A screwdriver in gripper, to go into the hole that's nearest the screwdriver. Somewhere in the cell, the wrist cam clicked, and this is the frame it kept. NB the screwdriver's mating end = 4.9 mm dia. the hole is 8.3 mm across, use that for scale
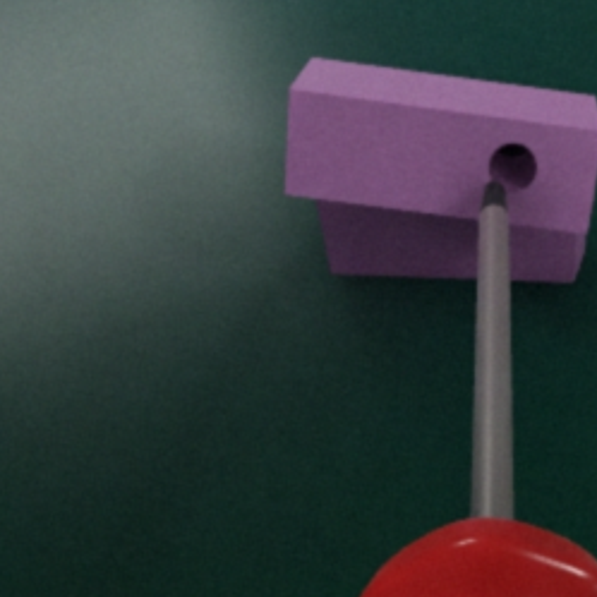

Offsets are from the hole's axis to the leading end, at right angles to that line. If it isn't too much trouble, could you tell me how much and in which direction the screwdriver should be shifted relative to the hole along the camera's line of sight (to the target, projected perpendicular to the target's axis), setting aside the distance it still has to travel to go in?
2 mm toward the camera

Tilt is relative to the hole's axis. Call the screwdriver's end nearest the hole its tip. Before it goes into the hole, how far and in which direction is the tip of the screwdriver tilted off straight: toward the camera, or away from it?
7° toward the camera

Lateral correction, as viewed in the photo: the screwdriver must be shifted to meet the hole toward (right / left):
Right
